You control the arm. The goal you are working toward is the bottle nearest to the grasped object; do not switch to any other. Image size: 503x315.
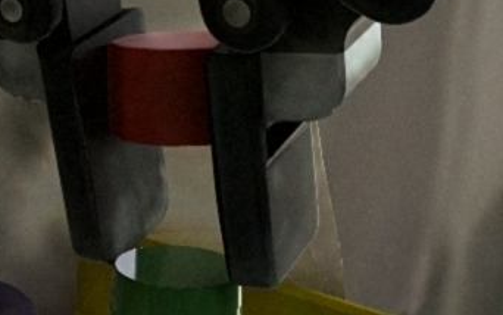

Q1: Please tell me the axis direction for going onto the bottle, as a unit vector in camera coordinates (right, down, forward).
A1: [-0.04, 0.98, 0.21]
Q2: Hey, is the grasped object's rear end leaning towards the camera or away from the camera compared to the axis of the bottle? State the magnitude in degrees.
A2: Away, 0.9 degrees
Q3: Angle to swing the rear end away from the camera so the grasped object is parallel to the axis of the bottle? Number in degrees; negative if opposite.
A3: -0.9
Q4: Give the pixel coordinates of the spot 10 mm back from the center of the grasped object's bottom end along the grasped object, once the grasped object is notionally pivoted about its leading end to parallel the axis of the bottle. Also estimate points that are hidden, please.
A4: (189, 67)
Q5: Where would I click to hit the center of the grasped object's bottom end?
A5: (186, 130)
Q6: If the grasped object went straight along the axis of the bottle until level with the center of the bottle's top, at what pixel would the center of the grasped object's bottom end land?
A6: (179, 259)
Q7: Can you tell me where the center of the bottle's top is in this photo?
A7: (178, 265)
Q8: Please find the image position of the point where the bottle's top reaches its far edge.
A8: (179, 244)
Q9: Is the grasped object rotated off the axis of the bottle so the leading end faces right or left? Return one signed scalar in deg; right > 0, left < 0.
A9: 4.5
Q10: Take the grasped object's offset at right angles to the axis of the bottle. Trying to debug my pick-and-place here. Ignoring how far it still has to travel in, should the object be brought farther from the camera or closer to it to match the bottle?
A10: Closer
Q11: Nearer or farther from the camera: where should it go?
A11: nearer
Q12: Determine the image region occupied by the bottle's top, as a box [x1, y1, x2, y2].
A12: [113, 244, 243, 289]
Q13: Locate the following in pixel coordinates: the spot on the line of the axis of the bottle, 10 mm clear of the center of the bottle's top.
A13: (181, 204)
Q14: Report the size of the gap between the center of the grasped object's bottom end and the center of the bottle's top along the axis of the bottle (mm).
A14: 21 mm
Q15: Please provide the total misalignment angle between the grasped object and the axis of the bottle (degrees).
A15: 4.6 degrees
